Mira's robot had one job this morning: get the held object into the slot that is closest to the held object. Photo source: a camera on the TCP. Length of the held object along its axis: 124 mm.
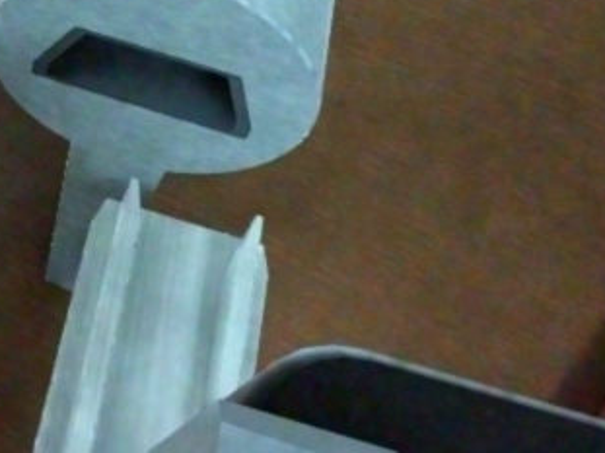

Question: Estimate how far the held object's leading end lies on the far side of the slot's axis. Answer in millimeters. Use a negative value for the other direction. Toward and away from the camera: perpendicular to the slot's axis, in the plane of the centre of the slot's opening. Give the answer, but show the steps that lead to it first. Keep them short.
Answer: Leading end at (189, 212), slot at (147, 79)
Gap along the axis ≈ 12.5 mm
Pushed straight in, it lands at (202, 148)
Its miss has a component of 53.5 px farther from the camera
Scale that way ≈ 3.31 px/mm
Offset = 53.5 / 3.31 = 16.2 mm
Answer: 16.2

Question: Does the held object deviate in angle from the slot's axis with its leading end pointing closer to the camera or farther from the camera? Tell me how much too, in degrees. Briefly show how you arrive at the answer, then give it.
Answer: If it were straight, the held object would be seen about 61° from end-on
It's seen about 62° from end-on
Its tail end leans 62 - 61 = 1° farther from the camera, so its leading end points closer to the camera
Answer: Closer, 1°

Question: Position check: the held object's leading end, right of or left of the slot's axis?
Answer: Right
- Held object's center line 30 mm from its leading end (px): (154, 392)
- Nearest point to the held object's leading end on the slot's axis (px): (131, 143)
